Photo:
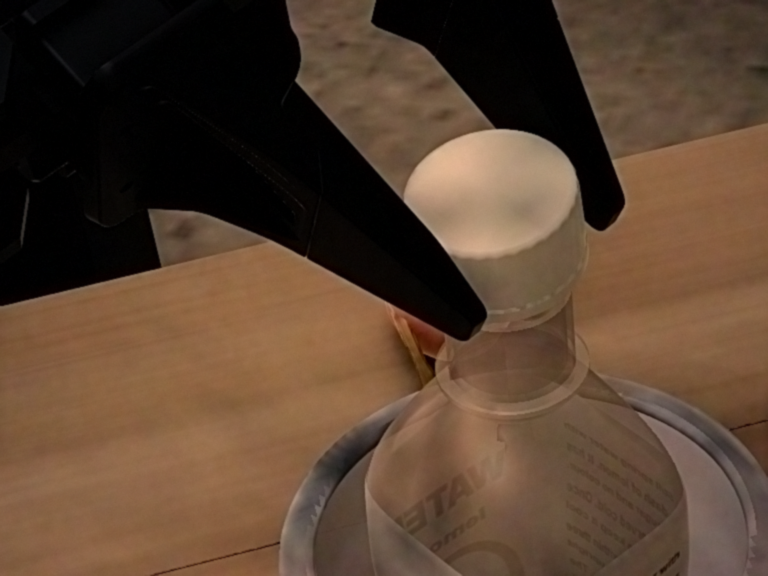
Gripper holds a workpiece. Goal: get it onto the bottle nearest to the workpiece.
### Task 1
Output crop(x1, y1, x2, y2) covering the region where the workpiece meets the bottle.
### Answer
crop(390, 140, 650, 400)
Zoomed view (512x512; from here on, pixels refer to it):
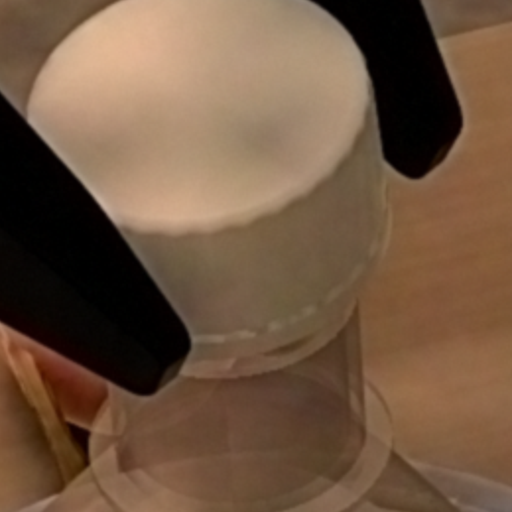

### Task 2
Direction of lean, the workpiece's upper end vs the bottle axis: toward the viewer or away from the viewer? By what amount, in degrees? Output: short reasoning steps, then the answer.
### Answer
If it were straight, the workpiece would be seen about 52° from end-on
It's seen about 43° from end-on
Its upper end leans 52 - 43 = 9° toward the viewer, so its lower end points away from the viewer
=> toward, 9 degrees

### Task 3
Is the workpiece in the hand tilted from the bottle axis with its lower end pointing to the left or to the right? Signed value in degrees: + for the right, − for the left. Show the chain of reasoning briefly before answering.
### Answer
Lower end at x=222, y=233
10 mm back along its center line: x=208, y=162
If it were straight, that would be at x=214, y=150
The difference has a component of 7.1 px to the left
At about 10.7 px/mm, that's 7.1 / 10.7 = 0.7 mm
Its upper end leans asin(0.7 / 10) = 4° that way, so its lower end points to the right
=> +4

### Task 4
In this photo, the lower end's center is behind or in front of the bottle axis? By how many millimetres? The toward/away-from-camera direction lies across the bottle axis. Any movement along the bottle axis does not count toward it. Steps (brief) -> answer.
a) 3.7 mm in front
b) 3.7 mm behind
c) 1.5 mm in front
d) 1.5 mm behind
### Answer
Lower end at x=222, y=233, bottle at x=227, y=292
Gap along the axis ≈ 4.3 mm
Pushed straight on, it lands at x=225, y=268
Its miss has a component of 24.2 px away from the viewer
Scale that way ≈ 6.55 px/mm
Offset = 24.2 / 6.55 = 3.7 mm
=> b
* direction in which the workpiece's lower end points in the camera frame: [0.18, 0.66, 0.73]
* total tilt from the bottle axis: 10 degrees
